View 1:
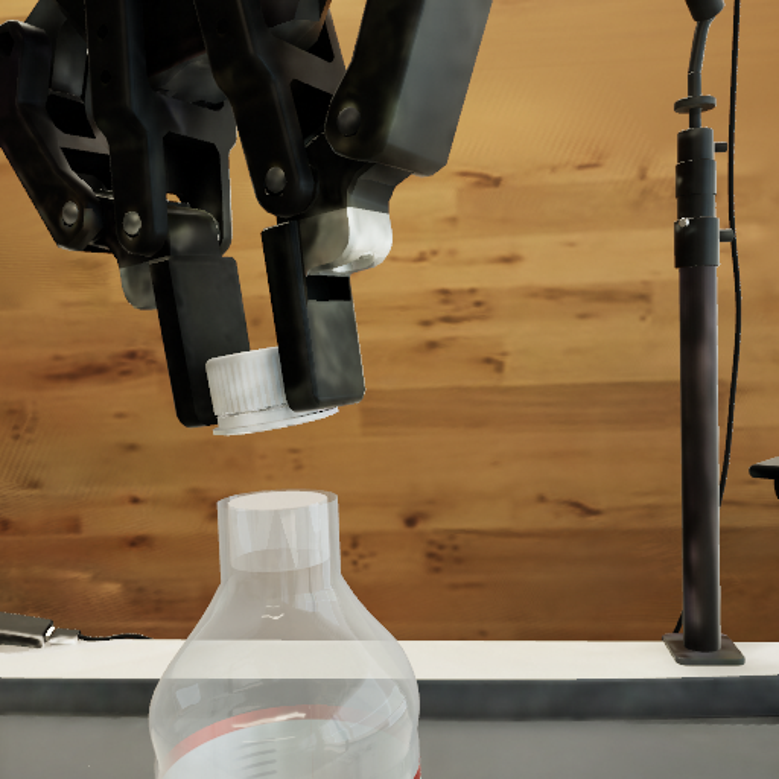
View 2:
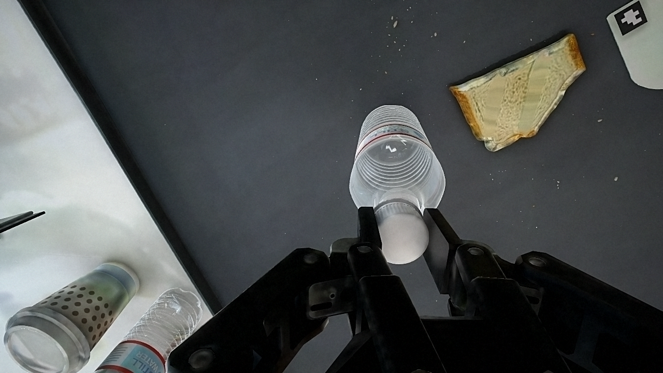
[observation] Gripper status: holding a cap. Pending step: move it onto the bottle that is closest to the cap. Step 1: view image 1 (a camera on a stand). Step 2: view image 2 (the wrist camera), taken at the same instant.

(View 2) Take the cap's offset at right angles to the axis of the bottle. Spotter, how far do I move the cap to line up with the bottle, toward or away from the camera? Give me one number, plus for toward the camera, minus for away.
-4.6 mm

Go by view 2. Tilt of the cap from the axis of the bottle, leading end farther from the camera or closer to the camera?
farther

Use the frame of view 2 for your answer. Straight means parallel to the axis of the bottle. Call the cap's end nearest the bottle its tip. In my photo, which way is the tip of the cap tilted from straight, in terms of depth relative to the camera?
Away from the camera
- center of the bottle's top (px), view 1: (277, 499)
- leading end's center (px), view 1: (276, 424)
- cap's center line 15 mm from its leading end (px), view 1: (264, 356)
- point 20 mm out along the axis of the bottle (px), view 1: (273, 411)
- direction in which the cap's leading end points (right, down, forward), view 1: [0.17, 0.98, 0.05]
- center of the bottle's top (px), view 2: (399, 216)
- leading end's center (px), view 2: (394, 224)
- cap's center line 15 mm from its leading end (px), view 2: (400, 238)
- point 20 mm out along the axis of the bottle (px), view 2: (402, 235)
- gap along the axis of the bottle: 17.4 mm
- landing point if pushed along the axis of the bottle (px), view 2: (393, 209)
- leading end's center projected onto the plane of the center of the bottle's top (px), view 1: (280, 503)
